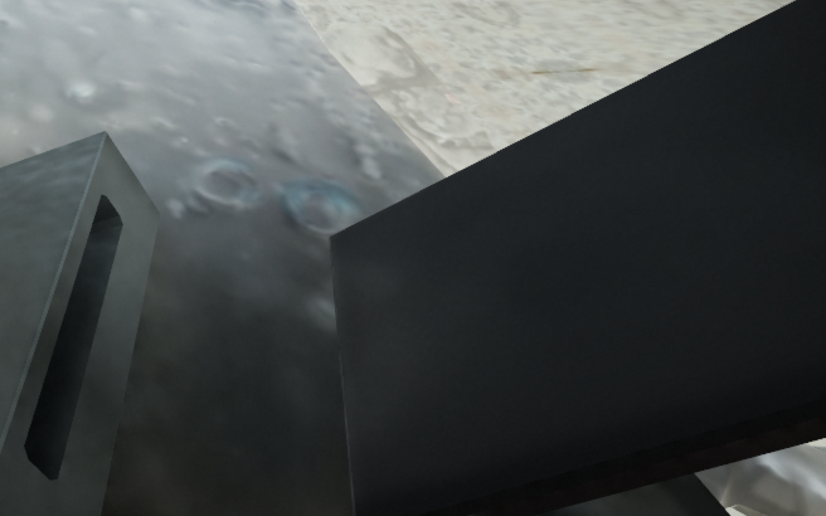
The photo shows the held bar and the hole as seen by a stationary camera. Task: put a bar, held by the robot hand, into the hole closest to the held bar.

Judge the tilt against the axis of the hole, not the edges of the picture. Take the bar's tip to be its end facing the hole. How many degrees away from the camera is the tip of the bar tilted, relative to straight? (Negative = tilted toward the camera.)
11.7°
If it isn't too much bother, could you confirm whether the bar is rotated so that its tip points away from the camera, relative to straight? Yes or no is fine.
Yes
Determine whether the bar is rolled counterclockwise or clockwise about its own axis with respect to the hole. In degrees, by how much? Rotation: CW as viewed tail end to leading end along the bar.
1.0° clockwise
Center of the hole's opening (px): [83, 313]
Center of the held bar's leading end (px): [344, 367]
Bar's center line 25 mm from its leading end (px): [538, 288]
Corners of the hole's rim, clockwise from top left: [102, 190], [123, 221], [55, 486], [21, 453]
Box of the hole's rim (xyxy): [21, 190, 123, 486]
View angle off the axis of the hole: 58.3°
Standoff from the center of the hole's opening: 35 mm
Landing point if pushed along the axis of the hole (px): [102, 413]
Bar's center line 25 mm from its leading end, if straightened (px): [559, 325]
